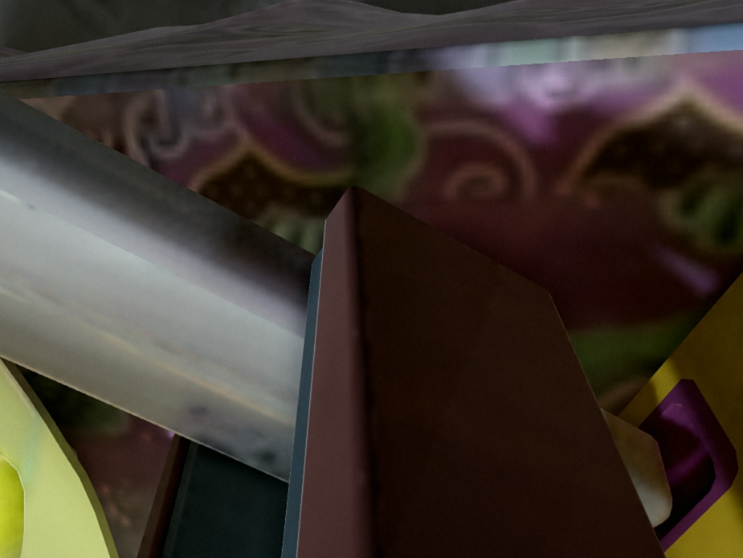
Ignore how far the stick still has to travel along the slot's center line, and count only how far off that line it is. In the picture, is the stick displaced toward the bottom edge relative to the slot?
Yes

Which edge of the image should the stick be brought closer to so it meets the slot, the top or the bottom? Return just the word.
top

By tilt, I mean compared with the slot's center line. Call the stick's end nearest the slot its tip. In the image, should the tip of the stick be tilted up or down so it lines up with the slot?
up

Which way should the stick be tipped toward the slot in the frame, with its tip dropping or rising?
rising

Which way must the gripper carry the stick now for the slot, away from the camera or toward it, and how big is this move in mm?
Toward the camera, 2 mm.

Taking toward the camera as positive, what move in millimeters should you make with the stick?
2 mm

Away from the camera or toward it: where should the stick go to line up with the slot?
Toward it

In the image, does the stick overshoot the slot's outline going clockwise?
Yes.

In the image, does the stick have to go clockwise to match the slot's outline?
No.

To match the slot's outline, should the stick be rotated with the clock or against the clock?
against

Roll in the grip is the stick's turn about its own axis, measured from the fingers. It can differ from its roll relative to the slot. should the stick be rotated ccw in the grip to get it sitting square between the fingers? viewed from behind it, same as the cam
yes

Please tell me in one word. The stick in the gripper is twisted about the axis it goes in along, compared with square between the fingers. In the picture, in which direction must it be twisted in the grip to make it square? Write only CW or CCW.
CCW

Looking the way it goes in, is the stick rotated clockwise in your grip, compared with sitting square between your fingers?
Yes

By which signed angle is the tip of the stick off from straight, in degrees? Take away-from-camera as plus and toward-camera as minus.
+2°

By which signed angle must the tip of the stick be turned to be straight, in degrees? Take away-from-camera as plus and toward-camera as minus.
-2°
